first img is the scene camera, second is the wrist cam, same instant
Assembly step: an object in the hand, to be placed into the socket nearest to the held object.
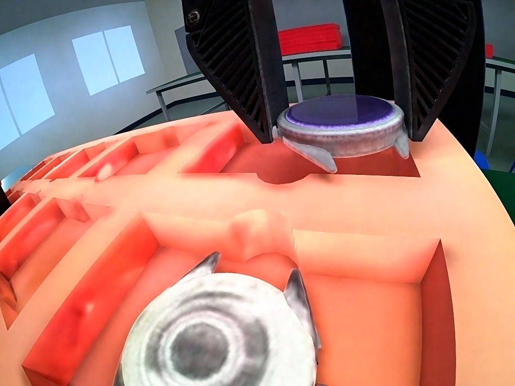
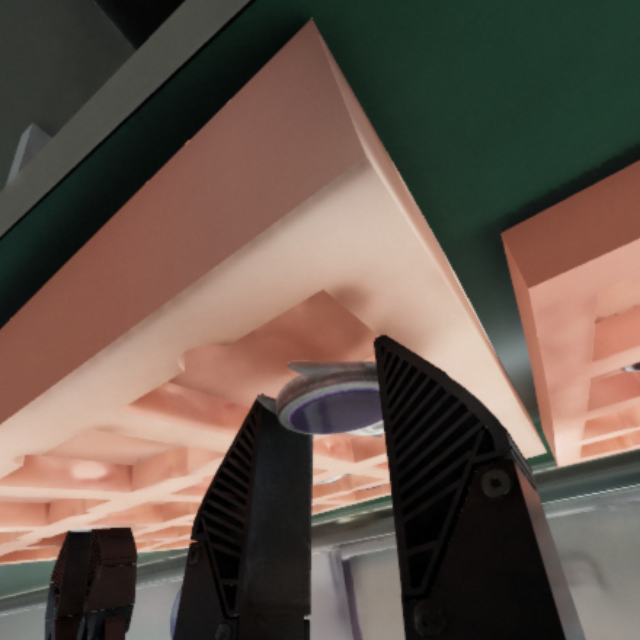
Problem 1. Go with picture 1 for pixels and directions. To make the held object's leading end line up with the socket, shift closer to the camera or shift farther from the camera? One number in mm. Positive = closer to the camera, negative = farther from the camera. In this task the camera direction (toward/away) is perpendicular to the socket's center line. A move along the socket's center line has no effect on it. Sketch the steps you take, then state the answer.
Picture 1: leading end at [341, 136], socket at [298, 134]
Picture 2: leading end at [339, 386], socket at [279, 391]
Let g be the gap along the axis, d the offset away from picture 1's camera, and s the offset to the right in picture 1
s ≈ 15.9 mm
In picture 1 it looks -2.4 mm out along the axis: 0.93 g + 0.37 d - 0.03 s = -2.4
In picture 2 it looks 19.3 mm across the axis (right is positive): -0.76 d + 0.65 s = 19.3
Solving: g = 2.6 mm, d = -11.8 mm
=> -11.8
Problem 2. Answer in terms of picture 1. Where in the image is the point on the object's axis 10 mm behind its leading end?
[339, 107]
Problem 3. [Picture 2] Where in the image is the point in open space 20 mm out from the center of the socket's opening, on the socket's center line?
[285, 447]
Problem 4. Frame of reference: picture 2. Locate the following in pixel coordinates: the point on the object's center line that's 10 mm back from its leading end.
[343, 414]
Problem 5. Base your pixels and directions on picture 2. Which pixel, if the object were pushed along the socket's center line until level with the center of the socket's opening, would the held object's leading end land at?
[337, 379]
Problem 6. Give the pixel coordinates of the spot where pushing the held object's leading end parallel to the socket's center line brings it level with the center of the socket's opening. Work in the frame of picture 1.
[342, 142]
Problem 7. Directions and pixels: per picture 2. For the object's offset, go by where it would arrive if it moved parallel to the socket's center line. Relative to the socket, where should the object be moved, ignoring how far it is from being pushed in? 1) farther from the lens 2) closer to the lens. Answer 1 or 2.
1
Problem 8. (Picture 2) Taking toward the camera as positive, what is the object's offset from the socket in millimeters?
2.7 mm
